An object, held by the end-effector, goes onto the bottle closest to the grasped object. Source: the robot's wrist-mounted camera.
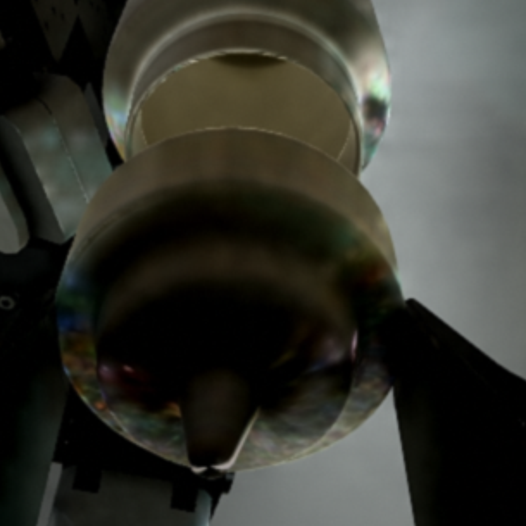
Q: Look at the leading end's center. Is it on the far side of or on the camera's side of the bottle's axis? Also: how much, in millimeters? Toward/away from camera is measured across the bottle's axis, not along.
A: Far side, 3 mm
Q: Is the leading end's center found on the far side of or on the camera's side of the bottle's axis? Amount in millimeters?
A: Far side, 3 mm
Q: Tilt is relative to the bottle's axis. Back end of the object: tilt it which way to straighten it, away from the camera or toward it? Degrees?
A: Away from the camera, 5°
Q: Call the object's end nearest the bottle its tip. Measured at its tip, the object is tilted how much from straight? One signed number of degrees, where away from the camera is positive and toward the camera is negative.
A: +5°
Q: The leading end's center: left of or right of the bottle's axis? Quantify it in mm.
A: Left, 1 mm
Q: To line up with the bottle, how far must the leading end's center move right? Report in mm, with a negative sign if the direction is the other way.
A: 1
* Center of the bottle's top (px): [242, 159]
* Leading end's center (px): [233, 271]
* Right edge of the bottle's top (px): [364, 165]
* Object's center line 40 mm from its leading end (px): [222, 426]
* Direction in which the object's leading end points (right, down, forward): [0.05, -0.46, 0.89]
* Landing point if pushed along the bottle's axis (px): [238, 172]
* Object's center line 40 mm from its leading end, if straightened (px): [223, 444]
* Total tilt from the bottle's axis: 5°
